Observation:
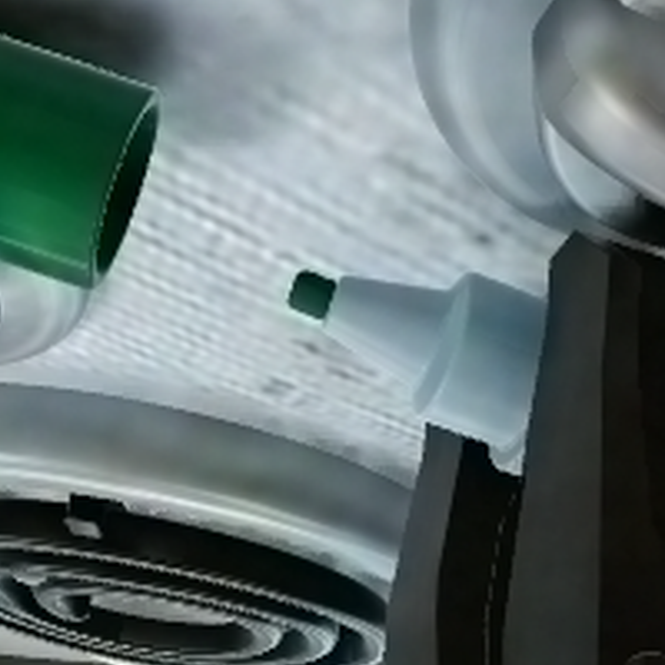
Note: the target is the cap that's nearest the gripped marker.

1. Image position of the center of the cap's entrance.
[127, 190]

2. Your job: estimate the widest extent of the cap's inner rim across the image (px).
176 px

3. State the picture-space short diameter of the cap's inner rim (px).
26 px

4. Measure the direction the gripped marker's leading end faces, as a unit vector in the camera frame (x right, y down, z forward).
[-0.90, -0.36, -0.25]

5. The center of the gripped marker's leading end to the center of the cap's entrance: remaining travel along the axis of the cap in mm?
15 mm

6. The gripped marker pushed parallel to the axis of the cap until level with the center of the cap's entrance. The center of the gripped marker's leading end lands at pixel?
[120, 230]

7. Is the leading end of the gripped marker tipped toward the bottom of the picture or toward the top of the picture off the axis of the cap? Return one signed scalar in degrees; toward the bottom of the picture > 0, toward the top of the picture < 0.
-3
